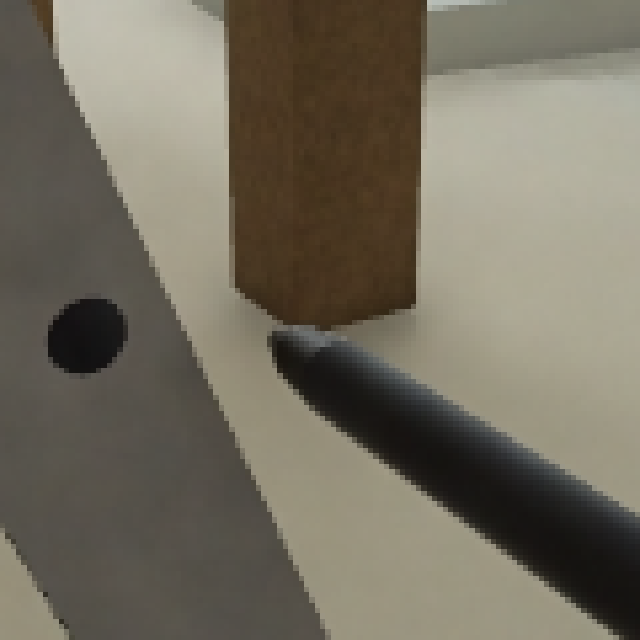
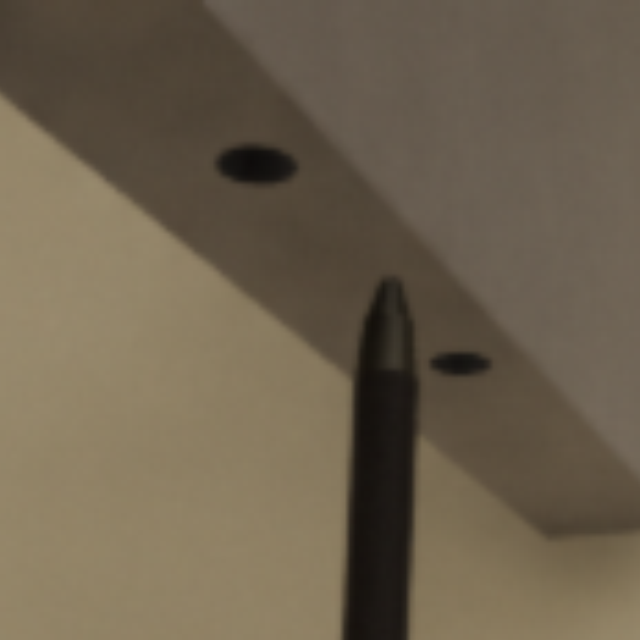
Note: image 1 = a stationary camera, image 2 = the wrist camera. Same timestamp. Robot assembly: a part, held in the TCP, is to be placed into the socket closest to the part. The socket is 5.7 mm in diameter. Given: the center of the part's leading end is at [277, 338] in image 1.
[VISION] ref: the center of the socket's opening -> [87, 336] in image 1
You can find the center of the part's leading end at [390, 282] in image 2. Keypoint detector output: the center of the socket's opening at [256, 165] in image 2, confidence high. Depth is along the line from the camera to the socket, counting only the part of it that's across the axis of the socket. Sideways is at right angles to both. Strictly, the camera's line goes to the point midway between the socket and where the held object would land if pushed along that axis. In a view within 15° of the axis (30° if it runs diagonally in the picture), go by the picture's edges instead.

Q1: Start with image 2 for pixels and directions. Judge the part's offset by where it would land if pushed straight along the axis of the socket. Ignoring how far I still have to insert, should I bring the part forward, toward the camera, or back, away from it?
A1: I should bring it back.

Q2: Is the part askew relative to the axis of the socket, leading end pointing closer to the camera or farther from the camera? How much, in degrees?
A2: 5 degrees farther
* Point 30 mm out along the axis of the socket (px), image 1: [312, 605]
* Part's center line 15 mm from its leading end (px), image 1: [417, 433]
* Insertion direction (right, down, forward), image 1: [-0.35, -0.31, 0.89]
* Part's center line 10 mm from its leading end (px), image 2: [384, 427]
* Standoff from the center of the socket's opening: 8.4 mm
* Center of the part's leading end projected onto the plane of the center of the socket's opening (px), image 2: [397, 155]
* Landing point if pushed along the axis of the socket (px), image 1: [219, 289]

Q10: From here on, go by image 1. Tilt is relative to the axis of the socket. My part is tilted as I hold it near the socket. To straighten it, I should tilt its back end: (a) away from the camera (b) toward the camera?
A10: a
